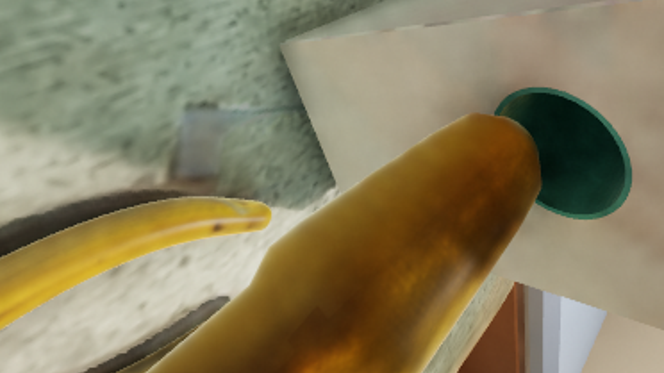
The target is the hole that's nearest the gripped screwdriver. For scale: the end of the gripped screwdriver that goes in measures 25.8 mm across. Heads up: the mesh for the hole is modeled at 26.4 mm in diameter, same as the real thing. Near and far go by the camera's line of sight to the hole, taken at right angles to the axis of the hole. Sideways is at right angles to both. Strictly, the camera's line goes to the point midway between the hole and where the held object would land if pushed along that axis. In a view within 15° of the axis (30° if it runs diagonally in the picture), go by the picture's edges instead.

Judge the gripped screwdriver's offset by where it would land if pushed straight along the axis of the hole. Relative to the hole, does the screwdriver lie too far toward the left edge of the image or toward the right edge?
It lies too far toward the left edge.
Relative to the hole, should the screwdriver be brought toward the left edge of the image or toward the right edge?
It should be brought toward the right edge.
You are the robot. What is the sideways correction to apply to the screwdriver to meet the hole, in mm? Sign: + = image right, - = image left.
+7.4 mm
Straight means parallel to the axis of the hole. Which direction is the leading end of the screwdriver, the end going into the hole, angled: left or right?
right
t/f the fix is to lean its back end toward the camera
true
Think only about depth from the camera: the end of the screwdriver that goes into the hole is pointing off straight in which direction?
Toward the camera
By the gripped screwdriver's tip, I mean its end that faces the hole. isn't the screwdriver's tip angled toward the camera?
yes
